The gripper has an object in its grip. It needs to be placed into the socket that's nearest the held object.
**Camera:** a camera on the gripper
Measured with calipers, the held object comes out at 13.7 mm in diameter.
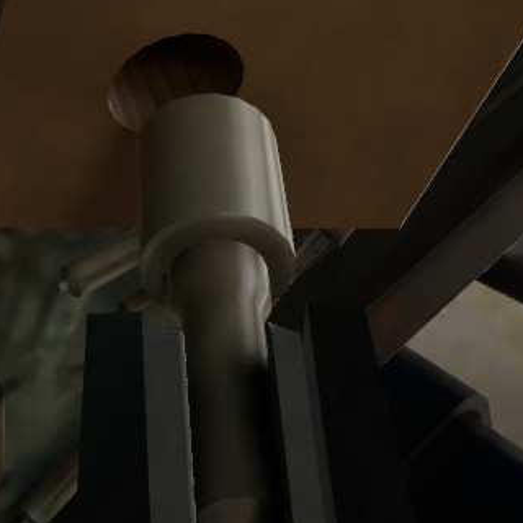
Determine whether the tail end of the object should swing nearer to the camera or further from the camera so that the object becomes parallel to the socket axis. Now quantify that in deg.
Further, 11°

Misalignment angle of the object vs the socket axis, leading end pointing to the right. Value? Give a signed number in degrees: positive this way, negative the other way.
11

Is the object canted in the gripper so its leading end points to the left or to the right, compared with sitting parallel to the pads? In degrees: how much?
0°

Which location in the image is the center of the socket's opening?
(176, 86)

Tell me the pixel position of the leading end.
(205, 145)

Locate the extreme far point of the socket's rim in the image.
(193, 128)

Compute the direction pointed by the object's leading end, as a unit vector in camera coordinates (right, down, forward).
[0.04, -0.61, 0.79]

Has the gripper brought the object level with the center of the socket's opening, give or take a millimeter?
No

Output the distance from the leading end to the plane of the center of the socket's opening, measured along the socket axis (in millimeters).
8.6 mm

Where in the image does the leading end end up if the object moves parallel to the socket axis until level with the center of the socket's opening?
(181, 86)
